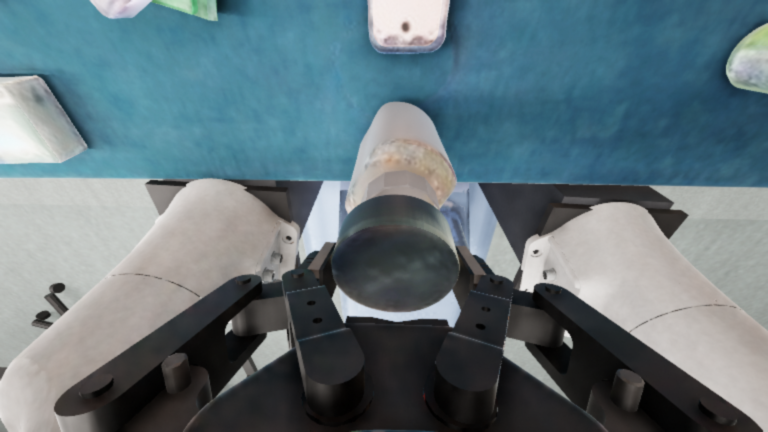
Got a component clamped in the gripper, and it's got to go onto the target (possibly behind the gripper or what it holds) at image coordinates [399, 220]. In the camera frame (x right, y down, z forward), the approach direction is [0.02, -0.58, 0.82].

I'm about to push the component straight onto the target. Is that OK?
Not yet. Shift the component 3.3 mm to the right and 11.8 mm further from the camera. Then slide it straight on.
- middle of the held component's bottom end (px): (395, 241)
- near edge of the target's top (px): (398, 184)
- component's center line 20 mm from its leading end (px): (394, 268)
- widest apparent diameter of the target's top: 81 px
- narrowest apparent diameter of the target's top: 65 px
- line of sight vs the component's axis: 41°
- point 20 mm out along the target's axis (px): (400, 239)
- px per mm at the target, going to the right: 1.5
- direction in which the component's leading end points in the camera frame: [0.04, -0.58, 0.81]
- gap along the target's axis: 35.5 mm
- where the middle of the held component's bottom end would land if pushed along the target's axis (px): (394, 206)
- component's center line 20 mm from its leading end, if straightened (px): (395, 268)
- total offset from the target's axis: 12.2 mm
